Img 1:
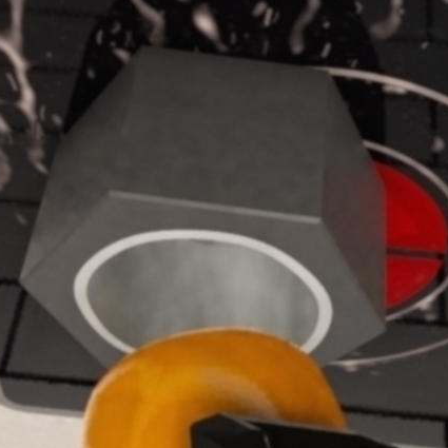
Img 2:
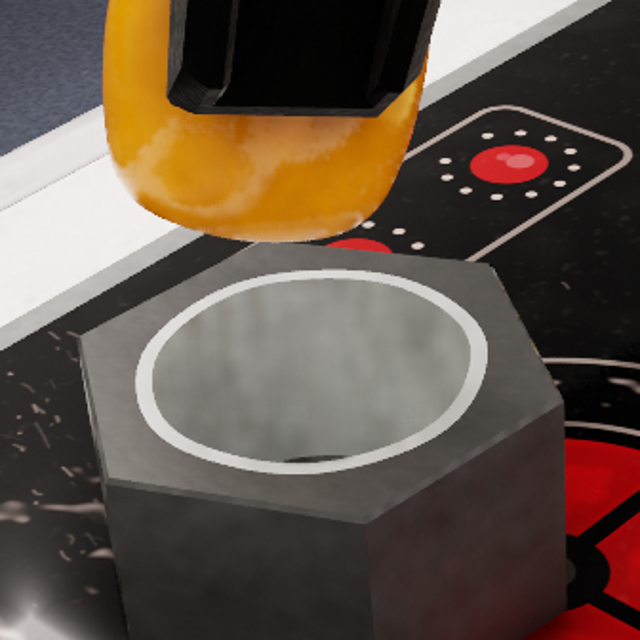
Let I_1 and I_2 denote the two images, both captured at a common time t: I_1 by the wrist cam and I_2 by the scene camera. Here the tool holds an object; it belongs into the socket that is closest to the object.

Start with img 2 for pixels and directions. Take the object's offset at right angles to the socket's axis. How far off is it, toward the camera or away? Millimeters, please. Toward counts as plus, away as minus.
-9.6 mm
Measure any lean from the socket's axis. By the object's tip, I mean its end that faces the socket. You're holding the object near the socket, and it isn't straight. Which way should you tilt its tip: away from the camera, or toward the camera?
away
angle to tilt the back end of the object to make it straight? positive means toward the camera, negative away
+7.4°
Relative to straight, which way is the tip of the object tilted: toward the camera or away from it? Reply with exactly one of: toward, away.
toward
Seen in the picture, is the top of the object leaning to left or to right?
right
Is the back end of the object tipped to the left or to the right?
right
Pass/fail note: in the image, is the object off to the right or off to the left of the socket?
Off to the left
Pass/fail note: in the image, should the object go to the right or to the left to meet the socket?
To the right
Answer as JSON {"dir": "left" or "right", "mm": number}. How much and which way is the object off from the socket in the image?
{"dir": "left", "mm": 6.1}
